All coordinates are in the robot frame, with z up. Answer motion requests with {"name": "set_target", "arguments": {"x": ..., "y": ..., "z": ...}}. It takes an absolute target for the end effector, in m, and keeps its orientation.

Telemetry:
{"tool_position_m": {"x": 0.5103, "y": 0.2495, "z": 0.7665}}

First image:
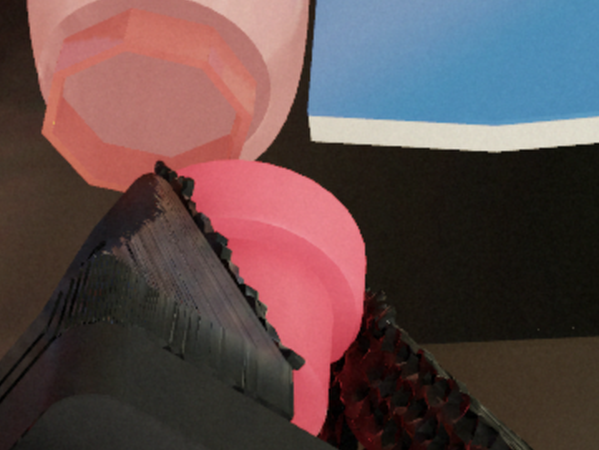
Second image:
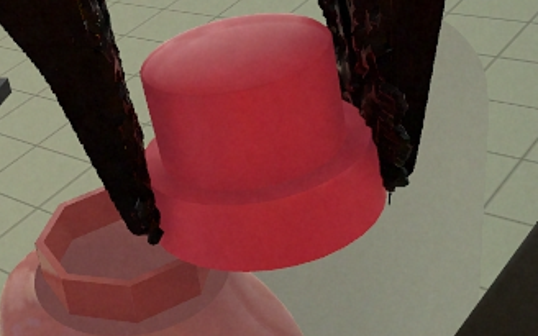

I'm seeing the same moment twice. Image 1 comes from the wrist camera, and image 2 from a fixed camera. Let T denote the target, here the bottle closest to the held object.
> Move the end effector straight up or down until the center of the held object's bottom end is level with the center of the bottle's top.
{"name": "set_target", "arguments": {"x": 0.5103, "y": 0.2495, "z": 0.7606}}
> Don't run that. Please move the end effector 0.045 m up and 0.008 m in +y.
{"name": "set_target", "arguments": {"x": 0.5103, "y": 0.2575, "z": 0.8115}}
